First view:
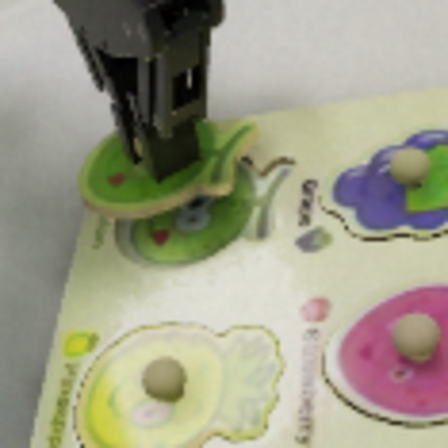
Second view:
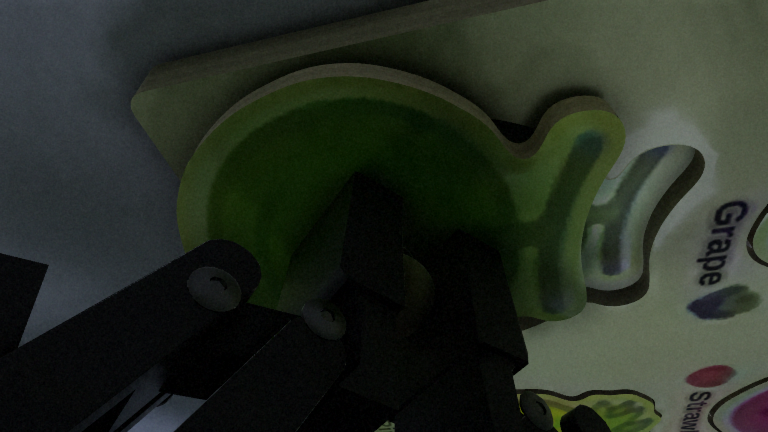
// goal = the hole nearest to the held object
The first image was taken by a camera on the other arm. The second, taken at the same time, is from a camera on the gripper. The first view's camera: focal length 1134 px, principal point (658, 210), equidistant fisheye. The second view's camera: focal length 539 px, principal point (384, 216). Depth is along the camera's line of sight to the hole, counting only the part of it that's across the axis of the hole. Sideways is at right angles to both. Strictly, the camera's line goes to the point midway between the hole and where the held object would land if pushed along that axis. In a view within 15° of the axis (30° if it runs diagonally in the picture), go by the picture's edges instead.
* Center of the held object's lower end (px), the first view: (170, 164)
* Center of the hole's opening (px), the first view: (205, 202)
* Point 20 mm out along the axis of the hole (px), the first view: (186, 156)
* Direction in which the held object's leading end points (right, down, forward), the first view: [0.00, 0.78, 0.62]
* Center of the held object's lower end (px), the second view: (403, 229)
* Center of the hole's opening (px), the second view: (494, 248)
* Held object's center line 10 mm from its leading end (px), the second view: (403, 277)
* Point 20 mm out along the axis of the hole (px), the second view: (509, 355)
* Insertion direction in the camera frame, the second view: [0.04, -0.71, 0.70]
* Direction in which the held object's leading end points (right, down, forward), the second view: [0.02, -0.61, 0.79]
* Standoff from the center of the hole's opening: 5.9 mm
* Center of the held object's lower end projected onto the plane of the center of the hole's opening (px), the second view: (404, 201)
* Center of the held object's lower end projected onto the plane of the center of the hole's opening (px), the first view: (176, 177)
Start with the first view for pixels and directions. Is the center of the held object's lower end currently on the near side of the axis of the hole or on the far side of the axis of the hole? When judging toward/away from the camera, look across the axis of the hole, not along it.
Far side
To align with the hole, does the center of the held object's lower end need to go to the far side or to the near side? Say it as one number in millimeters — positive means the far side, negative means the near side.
-17.7
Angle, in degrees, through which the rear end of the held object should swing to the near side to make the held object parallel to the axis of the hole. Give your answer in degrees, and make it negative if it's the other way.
+5
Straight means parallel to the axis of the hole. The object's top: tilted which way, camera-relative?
Away from the camera.
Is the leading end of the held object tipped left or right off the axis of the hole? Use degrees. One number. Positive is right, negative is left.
-5
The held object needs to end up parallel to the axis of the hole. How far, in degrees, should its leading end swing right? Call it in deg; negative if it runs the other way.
+5
